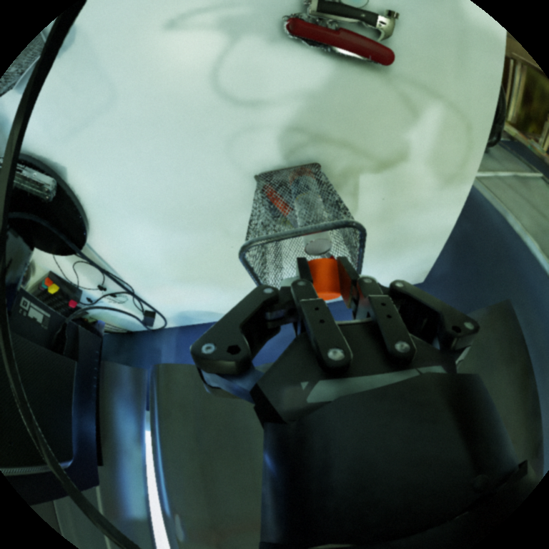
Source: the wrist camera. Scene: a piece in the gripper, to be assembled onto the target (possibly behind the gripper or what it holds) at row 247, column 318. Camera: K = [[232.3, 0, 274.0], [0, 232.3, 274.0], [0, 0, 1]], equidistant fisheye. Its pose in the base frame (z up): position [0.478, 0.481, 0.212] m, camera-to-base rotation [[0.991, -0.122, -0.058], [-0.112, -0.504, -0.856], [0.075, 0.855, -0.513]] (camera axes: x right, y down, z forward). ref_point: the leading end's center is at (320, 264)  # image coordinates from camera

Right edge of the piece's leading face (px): (337, 262)
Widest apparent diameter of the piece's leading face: 36 px
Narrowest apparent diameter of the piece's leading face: 12 px
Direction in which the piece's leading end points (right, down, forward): [-0.03, -0.95, 0.32]
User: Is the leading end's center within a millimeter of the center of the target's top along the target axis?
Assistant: No
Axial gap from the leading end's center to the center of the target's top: 17.9 mm
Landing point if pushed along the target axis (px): (315, 246)
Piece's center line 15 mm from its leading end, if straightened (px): (323, 282)
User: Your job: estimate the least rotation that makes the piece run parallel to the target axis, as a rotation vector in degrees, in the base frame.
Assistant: [-12, 4, 0]
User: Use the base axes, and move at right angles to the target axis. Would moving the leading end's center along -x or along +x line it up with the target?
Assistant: +x
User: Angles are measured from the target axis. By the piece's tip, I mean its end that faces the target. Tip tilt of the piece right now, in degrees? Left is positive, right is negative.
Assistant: -5.8°
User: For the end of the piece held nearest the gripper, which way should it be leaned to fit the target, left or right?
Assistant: right
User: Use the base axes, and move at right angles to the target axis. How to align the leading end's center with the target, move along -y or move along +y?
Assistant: -y
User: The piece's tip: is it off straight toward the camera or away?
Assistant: Toward, by 11.4°.
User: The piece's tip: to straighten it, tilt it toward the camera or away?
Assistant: Away, by 11.4°.
